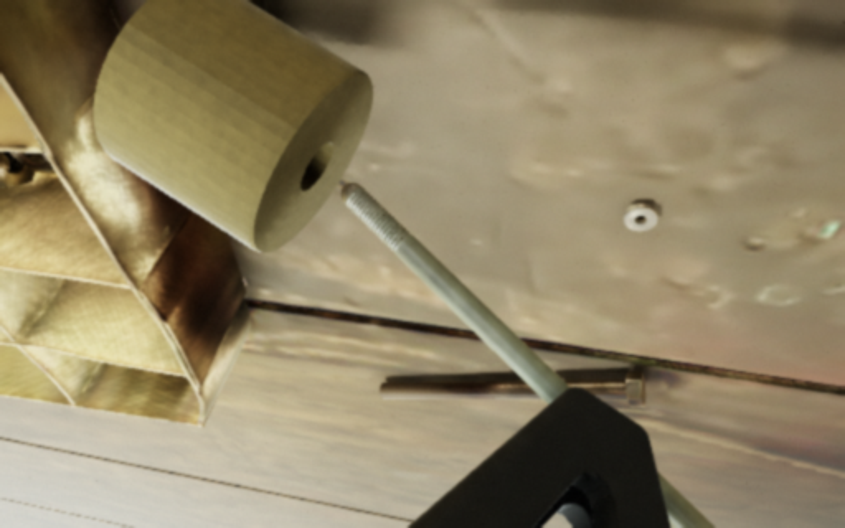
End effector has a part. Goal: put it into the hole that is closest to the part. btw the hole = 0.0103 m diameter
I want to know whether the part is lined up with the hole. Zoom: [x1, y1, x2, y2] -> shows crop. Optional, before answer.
[270, 110, 460, 300]
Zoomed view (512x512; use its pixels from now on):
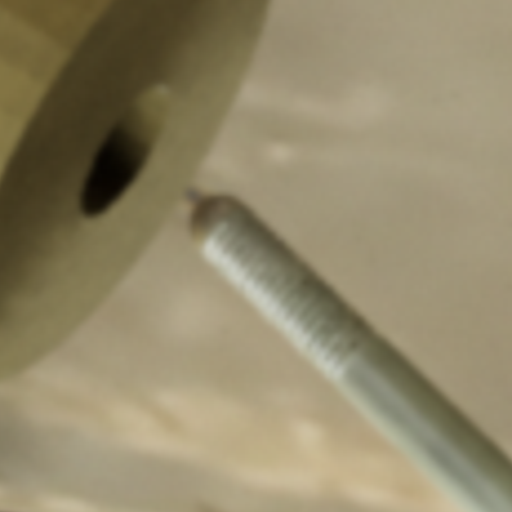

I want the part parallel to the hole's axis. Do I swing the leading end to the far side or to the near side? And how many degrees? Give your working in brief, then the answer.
If it were straight, the part would be seen about 76° from end-on
It's seen about 67° from end-on
Its rear end leans 76 - 67 = 9° to the near side, so its leading end points to the far side
Answer: near side, 9°

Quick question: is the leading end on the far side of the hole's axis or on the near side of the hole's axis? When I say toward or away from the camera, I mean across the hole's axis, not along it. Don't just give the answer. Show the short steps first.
Leading end at [202, 208], hole at [126, 152]
Gap along the axis ≈ 5.5 mm
Pushed straight in, it lands at [136, 166]
Its miss has a component of 16.8 px to the far side
Scale that way ≈ 4.34 px/mm
Offset = 16.8 / 4.34 = 3.9 mm
Answer: far side

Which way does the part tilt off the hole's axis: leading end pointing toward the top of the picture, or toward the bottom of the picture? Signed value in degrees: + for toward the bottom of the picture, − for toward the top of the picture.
-11

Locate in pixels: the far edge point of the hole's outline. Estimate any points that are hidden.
[144, 164]

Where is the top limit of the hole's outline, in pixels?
[166, 87]

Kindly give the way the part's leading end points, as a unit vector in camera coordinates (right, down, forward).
[-0.70, -0.68, 0.22]

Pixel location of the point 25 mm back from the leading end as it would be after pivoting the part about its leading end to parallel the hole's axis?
[506, 399]

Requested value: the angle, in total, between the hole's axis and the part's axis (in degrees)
15°
